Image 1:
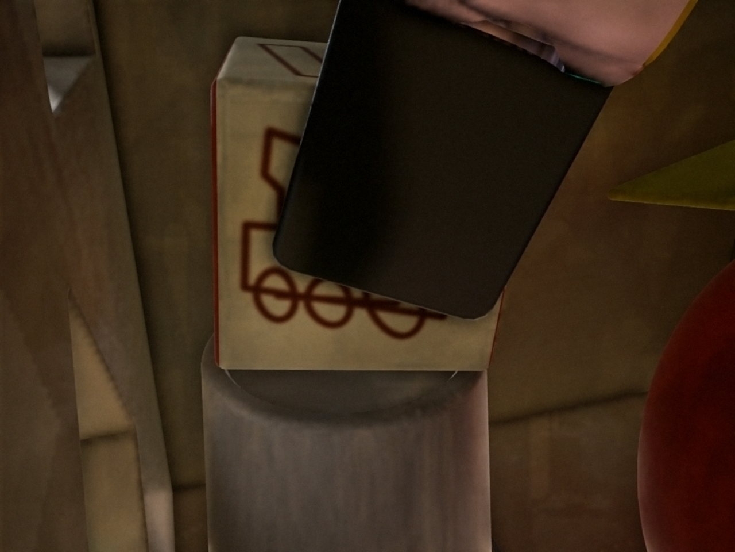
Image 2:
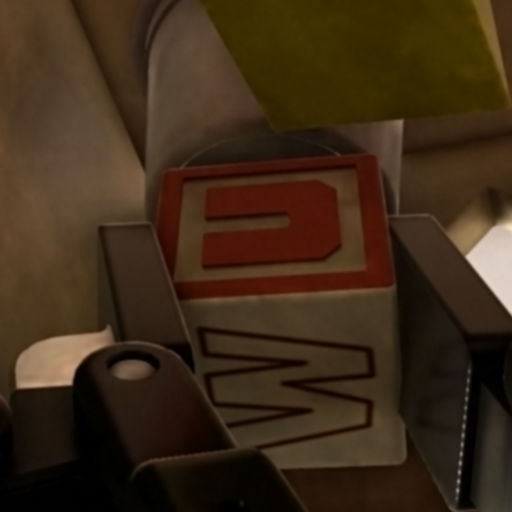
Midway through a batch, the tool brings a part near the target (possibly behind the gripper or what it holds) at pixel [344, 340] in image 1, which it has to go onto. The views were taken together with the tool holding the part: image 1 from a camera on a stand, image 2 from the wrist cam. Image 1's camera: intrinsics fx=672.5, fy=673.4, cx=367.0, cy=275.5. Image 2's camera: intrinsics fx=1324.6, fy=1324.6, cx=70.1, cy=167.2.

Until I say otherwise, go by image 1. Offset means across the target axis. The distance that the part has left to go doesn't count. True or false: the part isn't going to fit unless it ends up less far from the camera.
False
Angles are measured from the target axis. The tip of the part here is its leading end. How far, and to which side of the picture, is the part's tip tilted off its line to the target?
6° to the left
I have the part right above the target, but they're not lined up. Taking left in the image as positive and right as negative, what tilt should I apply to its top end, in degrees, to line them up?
6°
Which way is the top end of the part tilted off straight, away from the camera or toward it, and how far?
Toward the camera, 2 degrees
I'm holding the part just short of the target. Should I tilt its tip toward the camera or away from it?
Toward the camera.
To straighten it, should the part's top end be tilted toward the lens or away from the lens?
Away from the lens, 2 degrees.
